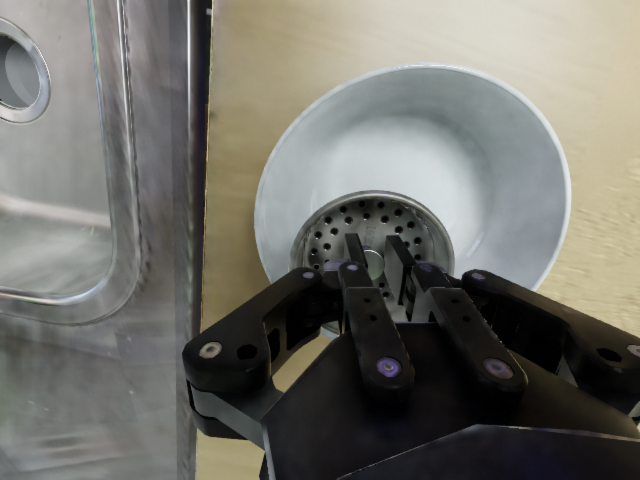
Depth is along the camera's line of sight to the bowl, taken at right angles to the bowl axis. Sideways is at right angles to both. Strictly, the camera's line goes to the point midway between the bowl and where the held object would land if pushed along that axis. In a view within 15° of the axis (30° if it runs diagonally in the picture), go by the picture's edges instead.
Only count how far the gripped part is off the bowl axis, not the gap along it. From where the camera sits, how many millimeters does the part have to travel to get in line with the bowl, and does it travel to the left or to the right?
24.2 mm, to the right
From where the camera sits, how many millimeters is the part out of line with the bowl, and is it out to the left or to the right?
24.2 mm, to the left
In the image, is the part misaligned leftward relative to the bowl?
Yes
